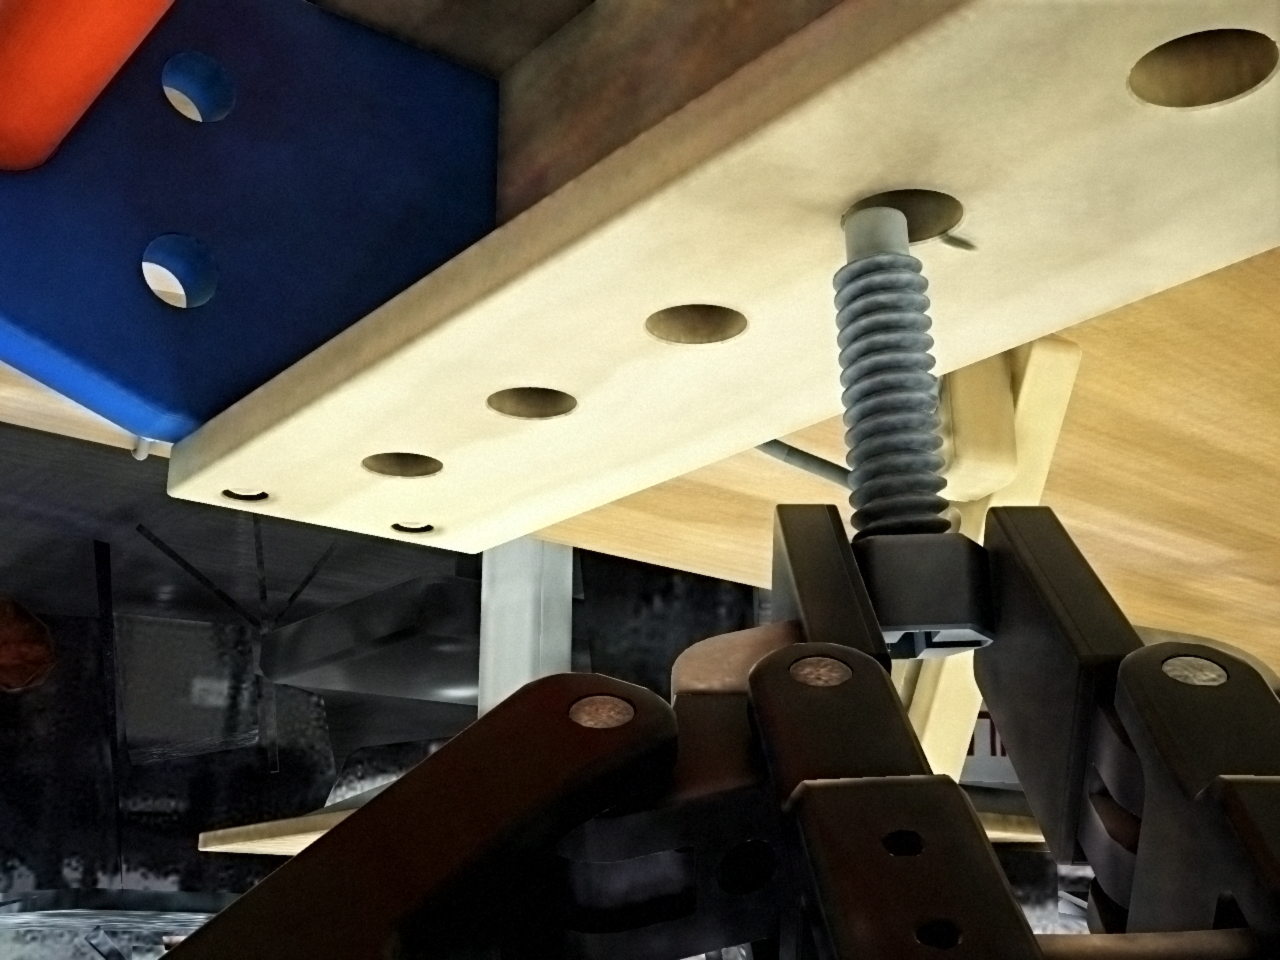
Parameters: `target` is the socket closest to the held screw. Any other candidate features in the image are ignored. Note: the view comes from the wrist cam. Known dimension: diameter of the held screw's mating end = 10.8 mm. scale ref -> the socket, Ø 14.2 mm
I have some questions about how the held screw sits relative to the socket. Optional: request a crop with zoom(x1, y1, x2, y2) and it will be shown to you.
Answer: zoom(630, 40, 1090, 500)
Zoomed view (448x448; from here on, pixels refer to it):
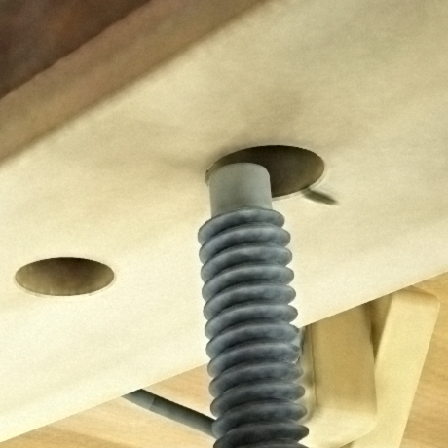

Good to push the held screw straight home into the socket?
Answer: Not yet. Shift the held screw 3 mm right and 4 mm away from the camera. Then slide it straight in.
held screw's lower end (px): [238, 174]
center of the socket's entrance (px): [265, 174]
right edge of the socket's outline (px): [325, 169]
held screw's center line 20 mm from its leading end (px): [251, 327]
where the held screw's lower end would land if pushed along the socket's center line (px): [237, 160]
